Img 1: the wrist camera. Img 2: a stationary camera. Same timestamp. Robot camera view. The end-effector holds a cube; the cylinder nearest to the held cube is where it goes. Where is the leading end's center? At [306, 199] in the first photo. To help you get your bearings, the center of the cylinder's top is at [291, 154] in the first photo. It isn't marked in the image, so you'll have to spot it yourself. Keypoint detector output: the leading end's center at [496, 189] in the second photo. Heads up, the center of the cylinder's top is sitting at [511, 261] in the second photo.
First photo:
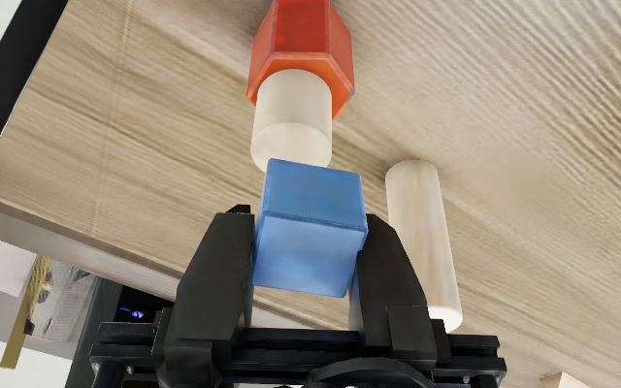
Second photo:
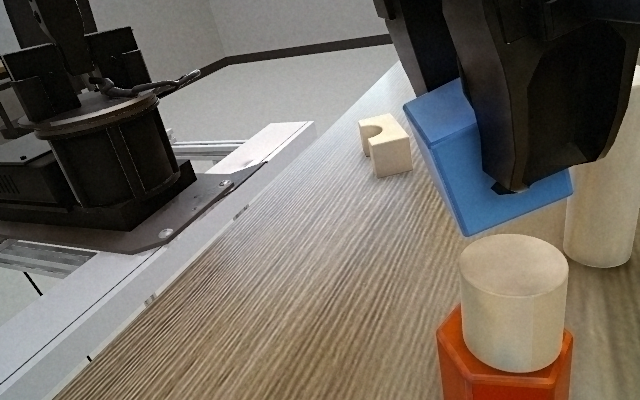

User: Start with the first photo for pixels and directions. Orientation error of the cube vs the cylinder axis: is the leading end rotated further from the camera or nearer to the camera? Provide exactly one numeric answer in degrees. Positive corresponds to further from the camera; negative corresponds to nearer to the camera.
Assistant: 15

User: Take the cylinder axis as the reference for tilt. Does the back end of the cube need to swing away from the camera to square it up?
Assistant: Yes

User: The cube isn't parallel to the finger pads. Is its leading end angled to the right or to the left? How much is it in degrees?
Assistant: 0°

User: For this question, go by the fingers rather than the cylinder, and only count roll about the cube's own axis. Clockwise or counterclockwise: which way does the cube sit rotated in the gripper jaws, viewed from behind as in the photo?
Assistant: Clockwise
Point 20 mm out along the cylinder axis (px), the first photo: [289, 197]
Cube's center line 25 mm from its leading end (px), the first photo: [306, 250]
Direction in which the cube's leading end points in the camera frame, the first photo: [0.00, -0.58, 0.81]
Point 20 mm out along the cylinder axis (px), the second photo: [510, 201]
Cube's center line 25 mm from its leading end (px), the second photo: [470, 111]
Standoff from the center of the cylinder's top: 21 mm
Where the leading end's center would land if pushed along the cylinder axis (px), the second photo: [497, 251]
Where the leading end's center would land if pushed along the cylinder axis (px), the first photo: [307, 153]
